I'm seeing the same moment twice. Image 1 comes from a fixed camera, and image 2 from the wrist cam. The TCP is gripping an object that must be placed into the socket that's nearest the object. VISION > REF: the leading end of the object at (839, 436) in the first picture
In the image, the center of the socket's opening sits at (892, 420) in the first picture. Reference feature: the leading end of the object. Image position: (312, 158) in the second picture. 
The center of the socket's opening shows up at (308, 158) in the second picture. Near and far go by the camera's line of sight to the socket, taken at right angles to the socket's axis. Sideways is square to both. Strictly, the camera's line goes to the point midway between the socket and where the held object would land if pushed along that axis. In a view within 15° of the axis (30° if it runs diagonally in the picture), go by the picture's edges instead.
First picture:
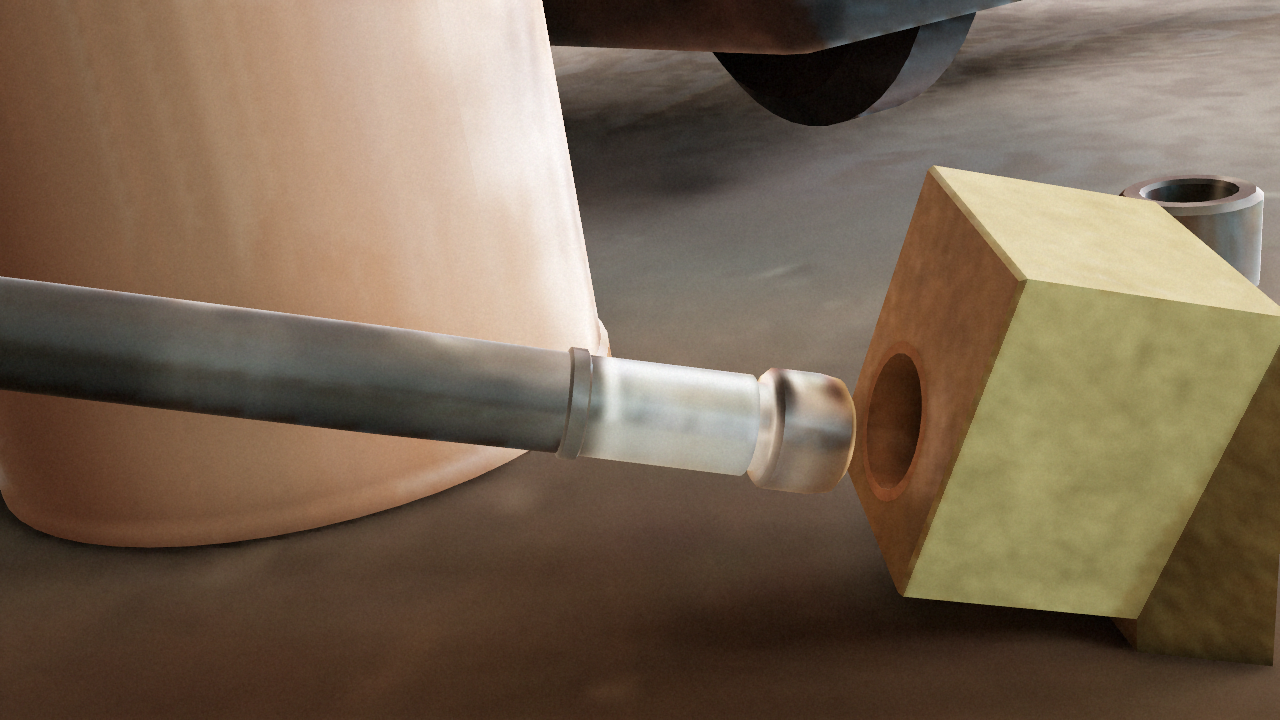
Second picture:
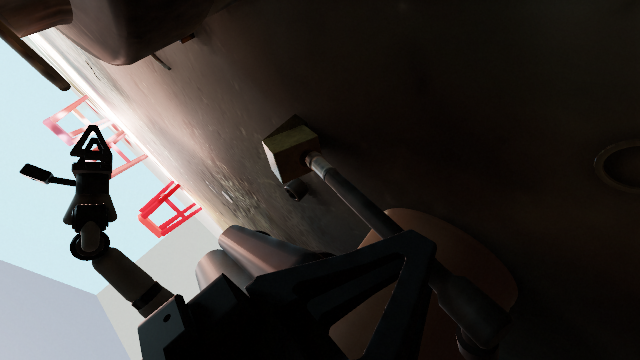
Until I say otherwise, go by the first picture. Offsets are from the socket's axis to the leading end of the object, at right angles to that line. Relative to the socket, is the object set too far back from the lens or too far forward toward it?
Too far forward toward the lens, 1.6 mm.
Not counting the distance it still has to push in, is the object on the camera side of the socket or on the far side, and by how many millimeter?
On the camera side, 1.6 mm.
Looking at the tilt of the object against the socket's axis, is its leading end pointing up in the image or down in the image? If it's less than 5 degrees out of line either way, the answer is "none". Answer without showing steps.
none
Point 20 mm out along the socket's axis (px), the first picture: (725, 400)
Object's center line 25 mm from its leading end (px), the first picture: (622, 409)
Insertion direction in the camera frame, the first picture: [0.98, 0.13, 0.18]
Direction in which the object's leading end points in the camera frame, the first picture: [0.98, 0.13, 0.18]
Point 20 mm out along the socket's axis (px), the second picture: (319, 169)
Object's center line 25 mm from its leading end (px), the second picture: (327, 172)
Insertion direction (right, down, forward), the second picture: [-0.45, -0.46, 0.76]
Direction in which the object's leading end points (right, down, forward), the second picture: [-0.45, -0.46, 0.77]
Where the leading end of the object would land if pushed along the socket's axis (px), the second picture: (308, 155)
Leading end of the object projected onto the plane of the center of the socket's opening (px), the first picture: (895, 443)
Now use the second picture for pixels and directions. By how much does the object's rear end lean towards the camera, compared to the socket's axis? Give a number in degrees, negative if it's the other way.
0
